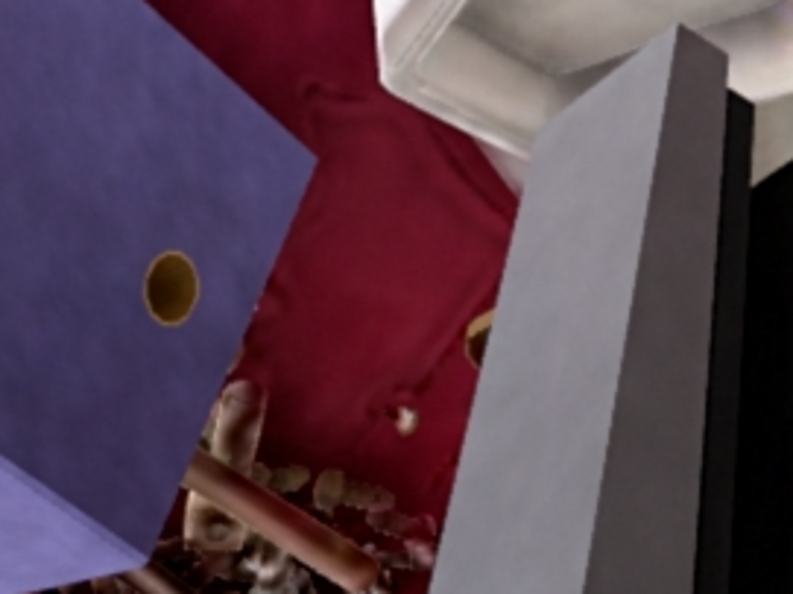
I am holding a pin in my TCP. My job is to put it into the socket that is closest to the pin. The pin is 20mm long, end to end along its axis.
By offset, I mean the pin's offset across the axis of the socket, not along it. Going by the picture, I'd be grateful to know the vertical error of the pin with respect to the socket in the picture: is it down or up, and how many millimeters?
Down, 9.6 mm
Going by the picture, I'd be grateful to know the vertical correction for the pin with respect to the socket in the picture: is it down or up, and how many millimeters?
Up, 9.6 mm
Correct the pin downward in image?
No
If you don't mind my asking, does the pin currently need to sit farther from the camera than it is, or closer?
closer
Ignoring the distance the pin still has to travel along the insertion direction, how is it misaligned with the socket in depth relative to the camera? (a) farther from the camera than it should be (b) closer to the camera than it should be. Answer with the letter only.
a
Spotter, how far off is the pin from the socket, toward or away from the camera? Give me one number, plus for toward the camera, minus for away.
-6.2 mm
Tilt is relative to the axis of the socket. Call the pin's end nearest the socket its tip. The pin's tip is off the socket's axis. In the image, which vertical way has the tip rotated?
Down
